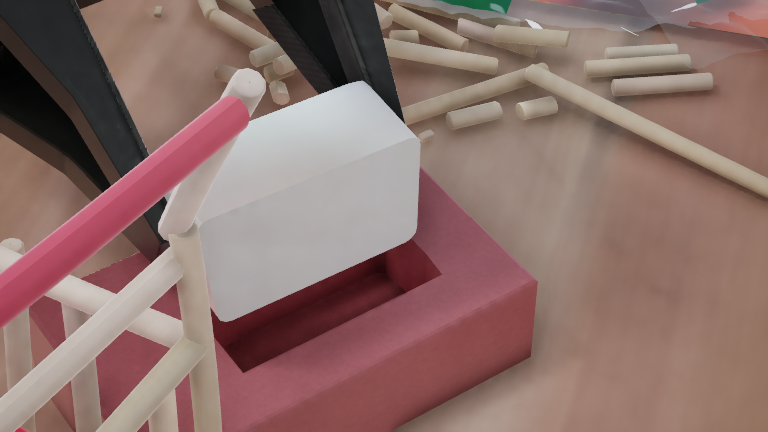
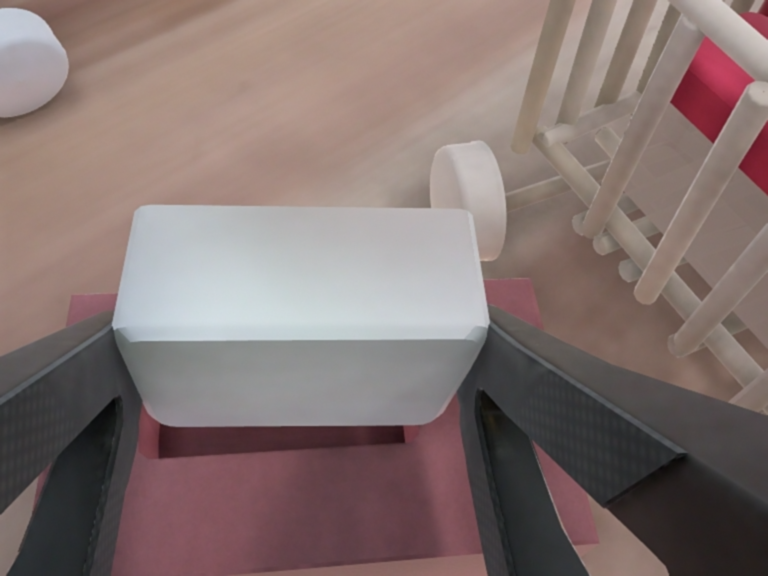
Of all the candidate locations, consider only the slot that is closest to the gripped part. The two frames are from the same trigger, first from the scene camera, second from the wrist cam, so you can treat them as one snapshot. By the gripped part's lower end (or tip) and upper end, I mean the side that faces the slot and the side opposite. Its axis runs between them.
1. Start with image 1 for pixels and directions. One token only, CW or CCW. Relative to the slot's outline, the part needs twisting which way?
CCW
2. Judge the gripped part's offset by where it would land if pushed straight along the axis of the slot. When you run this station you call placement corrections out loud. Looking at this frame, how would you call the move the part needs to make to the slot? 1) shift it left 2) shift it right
2
